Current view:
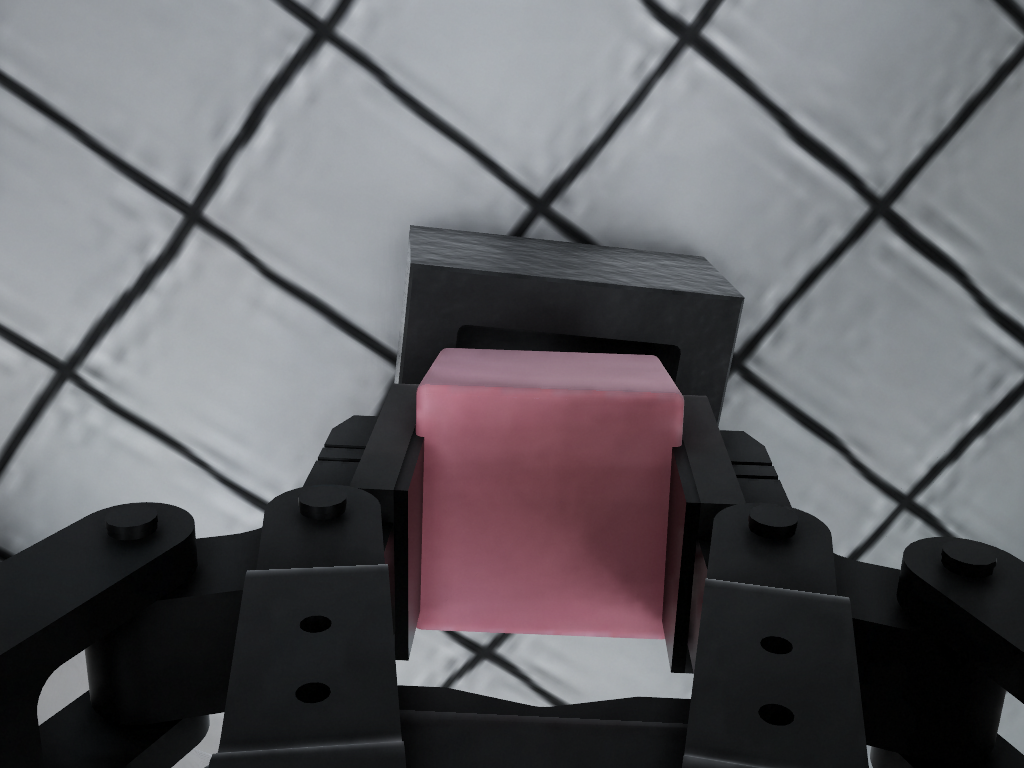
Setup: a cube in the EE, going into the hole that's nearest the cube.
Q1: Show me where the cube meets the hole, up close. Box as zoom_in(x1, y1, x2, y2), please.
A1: zoom_in(290, 170, 750, 630)
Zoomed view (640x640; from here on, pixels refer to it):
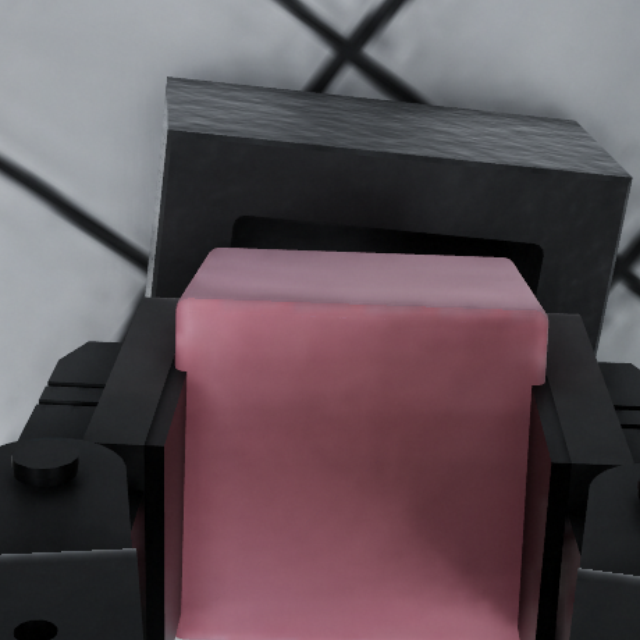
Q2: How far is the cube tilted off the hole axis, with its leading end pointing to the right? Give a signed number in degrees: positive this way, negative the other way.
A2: 3
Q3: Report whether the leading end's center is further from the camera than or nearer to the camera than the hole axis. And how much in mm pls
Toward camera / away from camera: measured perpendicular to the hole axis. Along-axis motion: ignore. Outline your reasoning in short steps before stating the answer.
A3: Leading end at [355, 395], hole at [370, 371]
Gap along the axis ≈ 11.6 mm
Pushed straight in, it lands at [344, 355]
Its miss has a component of 22.8 px nearer to the camera
Scale that way ≈ 7.88 px/mm
Offset = 22.8 / 7.88 = 2.9 mm
=> nearer, 2.9 mm
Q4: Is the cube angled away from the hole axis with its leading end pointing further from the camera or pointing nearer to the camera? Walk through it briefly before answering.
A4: Leading end at [355, 395]
30 mm back along its center line: [355, 472]
If it were straight, that would be at [393, 528]
The difference has a component of 60.5 px nearer to the camera
At about 9.72 px/mm, that's 60.5 / 9.72 = 6.2 mm
Its back end leans asin(6.2 / 30) = 12° that way, so its leading end points further from the camera
=> further
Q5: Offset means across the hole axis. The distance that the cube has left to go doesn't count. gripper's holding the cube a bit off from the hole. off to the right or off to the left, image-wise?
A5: to the left
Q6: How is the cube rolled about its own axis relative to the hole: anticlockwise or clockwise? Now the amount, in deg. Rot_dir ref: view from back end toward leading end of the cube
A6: anticlockwise, 5 degrees
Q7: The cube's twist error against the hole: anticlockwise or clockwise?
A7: The twist error is anticlockwise.
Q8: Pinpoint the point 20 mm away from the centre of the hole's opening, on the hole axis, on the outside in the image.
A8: [393, 445]
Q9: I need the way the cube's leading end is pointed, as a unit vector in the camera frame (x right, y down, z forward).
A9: [0.03, -0.17, 0.98]
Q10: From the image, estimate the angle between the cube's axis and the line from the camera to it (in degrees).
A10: 13 degrees
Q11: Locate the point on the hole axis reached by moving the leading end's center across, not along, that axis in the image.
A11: [383, 412]
